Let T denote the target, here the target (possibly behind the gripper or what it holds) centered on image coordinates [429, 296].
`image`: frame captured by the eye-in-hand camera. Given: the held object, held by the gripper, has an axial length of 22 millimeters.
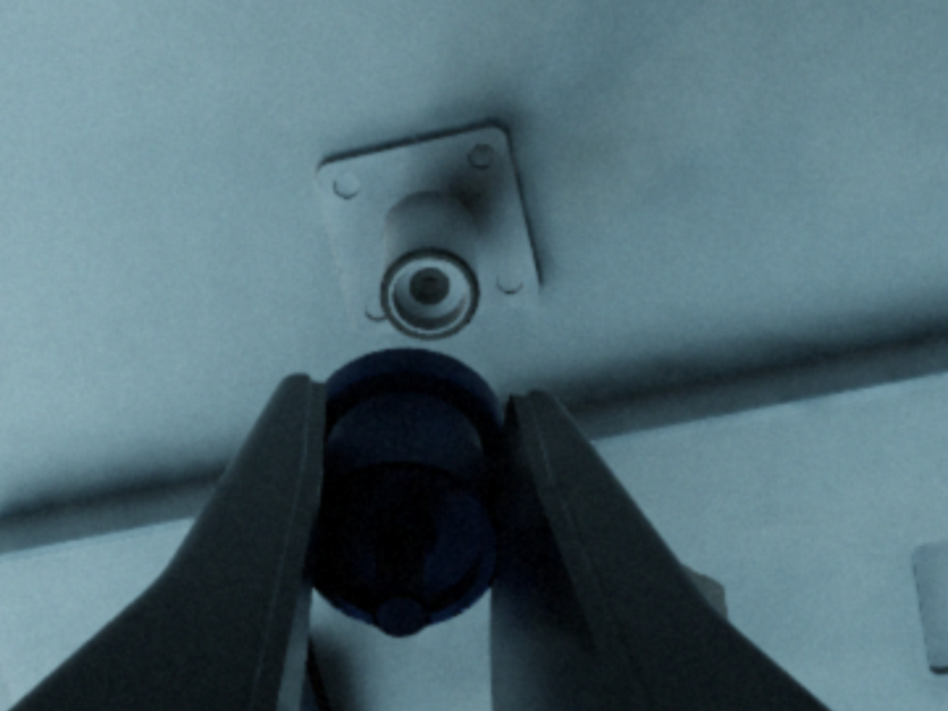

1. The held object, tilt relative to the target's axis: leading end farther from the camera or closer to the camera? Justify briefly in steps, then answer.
If it were straight, the held object would be seen about 26° from end-on
It's seen about 32° from end-on
Its tail end leans 32 - 26 = 6° farther from the camera, so its leading end points closer to the camera
So: Closer
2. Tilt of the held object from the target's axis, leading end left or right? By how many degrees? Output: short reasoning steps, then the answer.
Leading end at (405, 430)
20 mm back along its center line: (401, 594)
If it were straight, that would be at (402, 568)
The difference has a component of 0.9 px left
At about 15.77 px/mm, that's 0.9 / 15.77 = 0.1 mm
Its tail end leans asin(0.1 / 20) = 0° that way
So: 0°
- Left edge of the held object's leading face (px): (304, 429)
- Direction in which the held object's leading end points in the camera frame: [0.09, -0.49, 0.87]
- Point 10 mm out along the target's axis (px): (429, 343)
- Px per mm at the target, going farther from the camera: 11.0
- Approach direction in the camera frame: [0.09, -0.40, 0.91]
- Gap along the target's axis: 26.1 mm
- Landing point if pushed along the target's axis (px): (407, 295)
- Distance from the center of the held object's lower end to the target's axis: 1.9 mm
